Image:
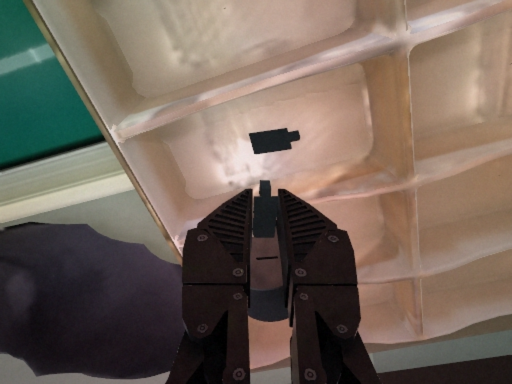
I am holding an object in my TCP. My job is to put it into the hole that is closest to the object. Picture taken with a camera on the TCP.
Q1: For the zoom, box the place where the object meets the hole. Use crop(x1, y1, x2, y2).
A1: crop(190, 150, 330, 290)
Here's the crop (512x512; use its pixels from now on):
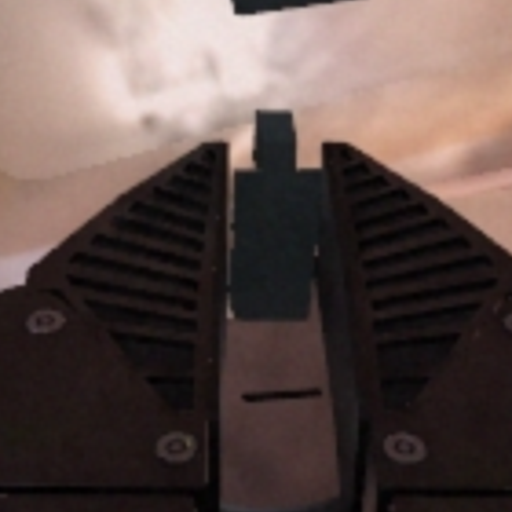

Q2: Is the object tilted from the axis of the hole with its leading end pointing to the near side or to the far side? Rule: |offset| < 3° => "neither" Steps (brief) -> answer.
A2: If it were straight, the object would be seen about 51° from end-on
It's seen about 50° from end-on
Its back end leans 51 - 50 = 1° to the near side, so its leading end points to the far side
Final answer: neither

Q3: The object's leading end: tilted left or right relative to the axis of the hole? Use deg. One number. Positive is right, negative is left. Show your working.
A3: Leading end at (269, 322)
30 mm back along its center line: (276, 177)
If it were straight, that would be at (244, 177)
The difference has a component of 31.6 px right
At about 6.26 px/mm, that's 31.6 / 6.26 = 5.0 mm
Its back end leans asin(5.0 / 30) = 10° that way, so its leading end points left
Final answer: -10

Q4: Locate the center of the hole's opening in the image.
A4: (281, 395)

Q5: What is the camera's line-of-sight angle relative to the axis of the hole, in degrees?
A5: 47°

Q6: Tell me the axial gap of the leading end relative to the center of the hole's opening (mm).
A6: 17.0 mm

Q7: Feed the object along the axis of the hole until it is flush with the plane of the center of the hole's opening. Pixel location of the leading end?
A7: (282, 394)

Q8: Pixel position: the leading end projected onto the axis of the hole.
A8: (269, 323)
